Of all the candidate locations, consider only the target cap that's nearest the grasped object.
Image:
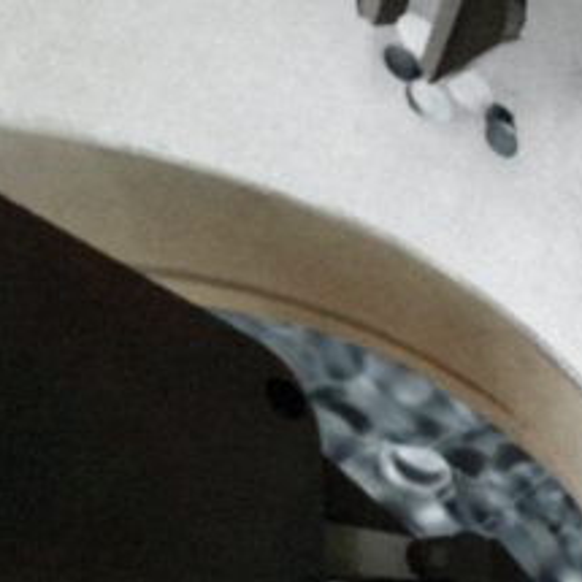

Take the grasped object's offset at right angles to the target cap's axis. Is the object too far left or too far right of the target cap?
left
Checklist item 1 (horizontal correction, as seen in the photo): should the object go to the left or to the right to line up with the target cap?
Right
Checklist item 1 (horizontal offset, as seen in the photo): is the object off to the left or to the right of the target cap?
Left
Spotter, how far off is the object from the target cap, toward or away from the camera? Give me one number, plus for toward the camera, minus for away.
-5.9 mm
